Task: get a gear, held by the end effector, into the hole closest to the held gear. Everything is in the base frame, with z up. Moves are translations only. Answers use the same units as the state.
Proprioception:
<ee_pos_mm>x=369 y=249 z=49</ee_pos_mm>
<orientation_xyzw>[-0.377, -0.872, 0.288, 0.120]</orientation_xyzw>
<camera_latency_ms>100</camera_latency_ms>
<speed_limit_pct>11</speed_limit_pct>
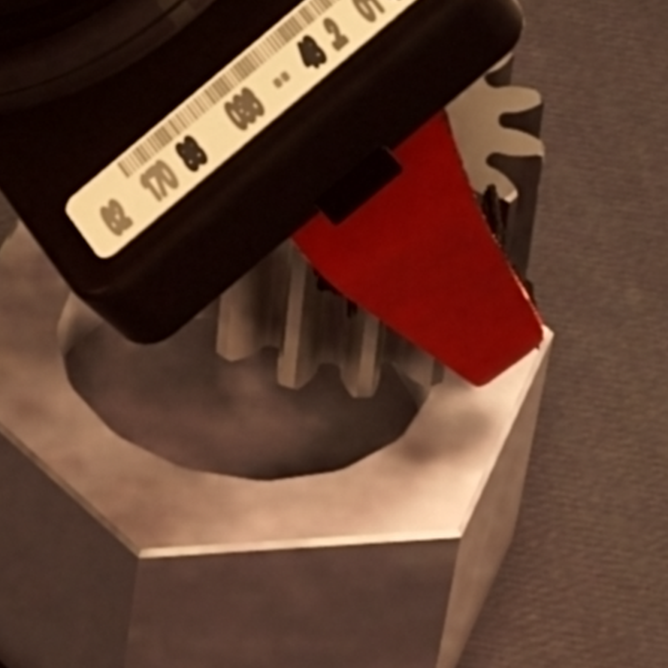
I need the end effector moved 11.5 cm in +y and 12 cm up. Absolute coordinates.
x=369 y=364 z=169
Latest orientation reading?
[-0.377, -0.872, 0.288, 0.120]
